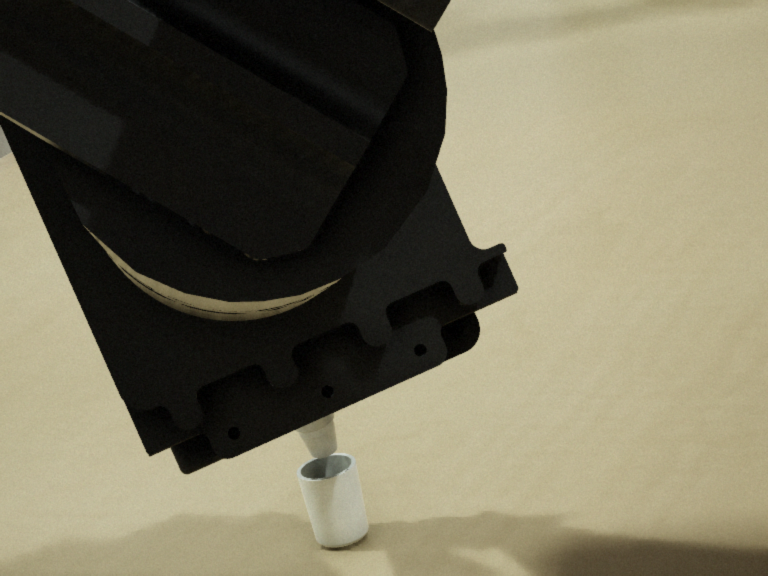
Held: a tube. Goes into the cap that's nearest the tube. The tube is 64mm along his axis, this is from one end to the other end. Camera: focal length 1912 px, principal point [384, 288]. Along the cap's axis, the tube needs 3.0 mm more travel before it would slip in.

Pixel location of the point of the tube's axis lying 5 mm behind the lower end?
[319, 435]

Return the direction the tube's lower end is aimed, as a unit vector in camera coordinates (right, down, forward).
[0.28, 0.89, 0.37]

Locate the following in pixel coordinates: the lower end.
[325, 452]

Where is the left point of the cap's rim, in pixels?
[300, 472]

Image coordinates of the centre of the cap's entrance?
[326, 466]

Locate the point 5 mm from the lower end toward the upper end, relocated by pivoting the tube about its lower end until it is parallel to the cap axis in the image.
[320, 434]

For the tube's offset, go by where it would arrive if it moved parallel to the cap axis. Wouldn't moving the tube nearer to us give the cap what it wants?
Yes

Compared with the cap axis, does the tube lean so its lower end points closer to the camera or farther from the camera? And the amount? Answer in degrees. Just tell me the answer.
farther, 3°

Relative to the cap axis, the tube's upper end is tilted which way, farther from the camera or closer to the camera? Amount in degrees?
closer, 3°

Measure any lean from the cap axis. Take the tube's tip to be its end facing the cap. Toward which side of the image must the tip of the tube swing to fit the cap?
Left
